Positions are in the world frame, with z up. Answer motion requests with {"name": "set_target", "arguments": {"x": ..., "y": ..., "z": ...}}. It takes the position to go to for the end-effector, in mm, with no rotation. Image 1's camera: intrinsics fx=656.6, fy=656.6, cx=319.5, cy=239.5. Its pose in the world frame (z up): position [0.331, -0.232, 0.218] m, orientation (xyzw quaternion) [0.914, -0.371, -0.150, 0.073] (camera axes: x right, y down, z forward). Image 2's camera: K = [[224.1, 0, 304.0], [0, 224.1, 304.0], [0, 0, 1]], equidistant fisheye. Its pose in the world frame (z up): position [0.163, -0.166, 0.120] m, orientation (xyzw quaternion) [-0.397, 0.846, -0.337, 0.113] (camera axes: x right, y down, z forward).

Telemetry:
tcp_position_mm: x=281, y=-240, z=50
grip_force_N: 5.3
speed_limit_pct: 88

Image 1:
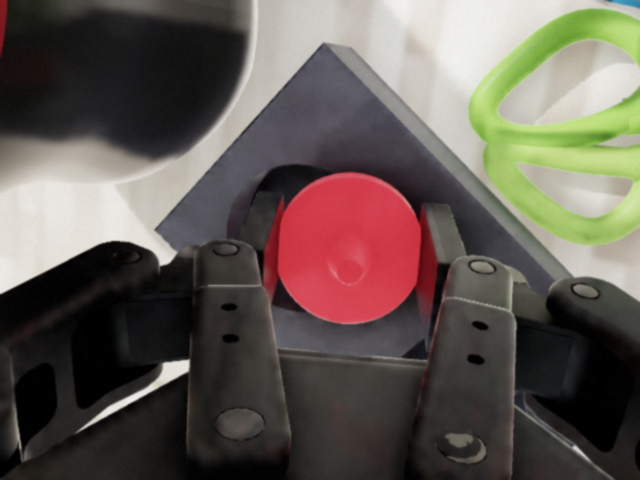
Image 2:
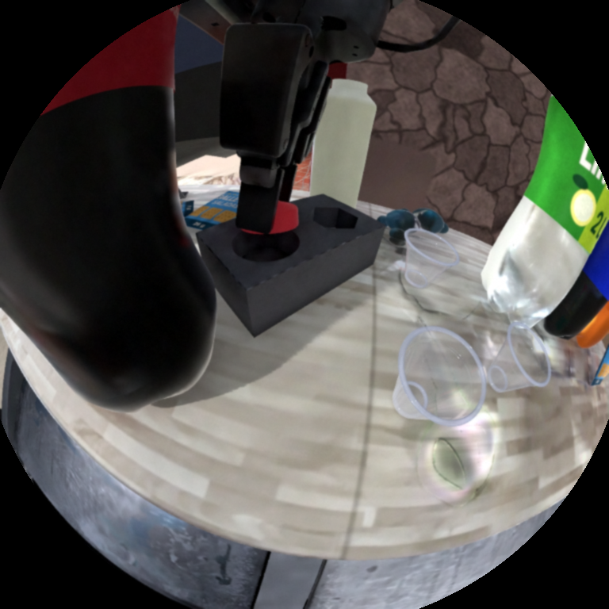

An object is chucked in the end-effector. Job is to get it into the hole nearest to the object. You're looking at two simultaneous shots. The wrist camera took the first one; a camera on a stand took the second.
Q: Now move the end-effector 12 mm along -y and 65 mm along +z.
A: {"name": "set_target", "arguments": {"x": 281, "y": -252, "z": 115}}
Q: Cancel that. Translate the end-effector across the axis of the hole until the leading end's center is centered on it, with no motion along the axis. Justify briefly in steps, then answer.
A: Now at x=281, y=-240, z=50
Move by x=-11, y=10, z=0
x: 281 - 11 = 270
y: -240 + 10 = -230
z: 50 + 0 = 50
So: {"name": "set_target", "arguments": {"x": 270, "y": -230, "z": 50}}
